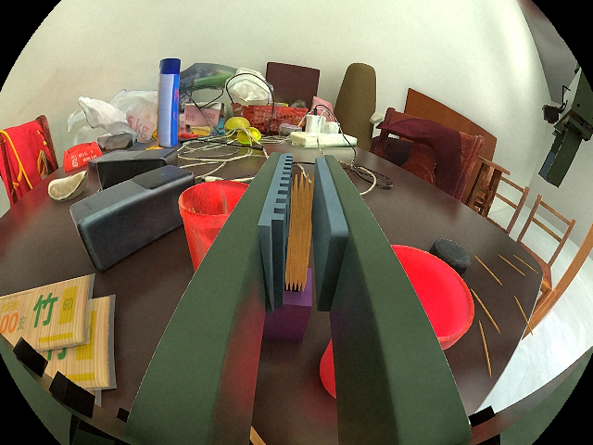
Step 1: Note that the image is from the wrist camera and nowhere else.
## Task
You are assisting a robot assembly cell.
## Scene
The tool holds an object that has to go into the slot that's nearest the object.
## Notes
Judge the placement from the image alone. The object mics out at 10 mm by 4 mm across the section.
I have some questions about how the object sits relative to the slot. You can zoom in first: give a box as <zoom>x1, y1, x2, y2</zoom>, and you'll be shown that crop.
<zoom>240, 230, 340, 330</zoom>
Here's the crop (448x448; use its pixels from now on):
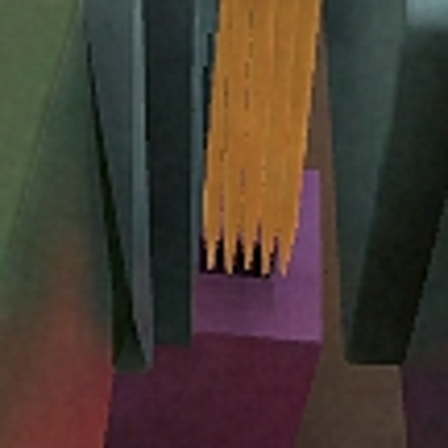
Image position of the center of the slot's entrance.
[228, 258]
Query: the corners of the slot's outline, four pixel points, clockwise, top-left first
[182, 236], [277, 246], [276, 280], [178, 269]
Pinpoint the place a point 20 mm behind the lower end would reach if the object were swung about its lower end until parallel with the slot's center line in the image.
[269, 138]
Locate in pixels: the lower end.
[247, 268]
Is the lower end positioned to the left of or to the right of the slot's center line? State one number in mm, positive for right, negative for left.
2
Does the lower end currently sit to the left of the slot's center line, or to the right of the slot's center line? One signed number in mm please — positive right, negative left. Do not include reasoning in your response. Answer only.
2
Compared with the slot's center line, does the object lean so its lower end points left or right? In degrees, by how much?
4° right
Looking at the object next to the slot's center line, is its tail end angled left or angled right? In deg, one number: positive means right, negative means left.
-4
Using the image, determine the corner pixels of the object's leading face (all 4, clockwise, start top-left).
[209, 257], [285, 261], [285, 279], [208, 276]
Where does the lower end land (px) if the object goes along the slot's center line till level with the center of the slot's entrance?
[243, 287]
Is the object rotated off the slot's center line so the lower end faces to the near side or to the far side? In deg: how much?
2° to the far side
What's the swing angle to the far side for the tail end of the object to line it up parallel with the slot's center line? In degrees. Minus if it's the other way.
2
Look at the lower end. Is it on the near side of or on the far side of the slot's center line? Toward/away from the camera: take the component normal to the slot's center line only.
near side
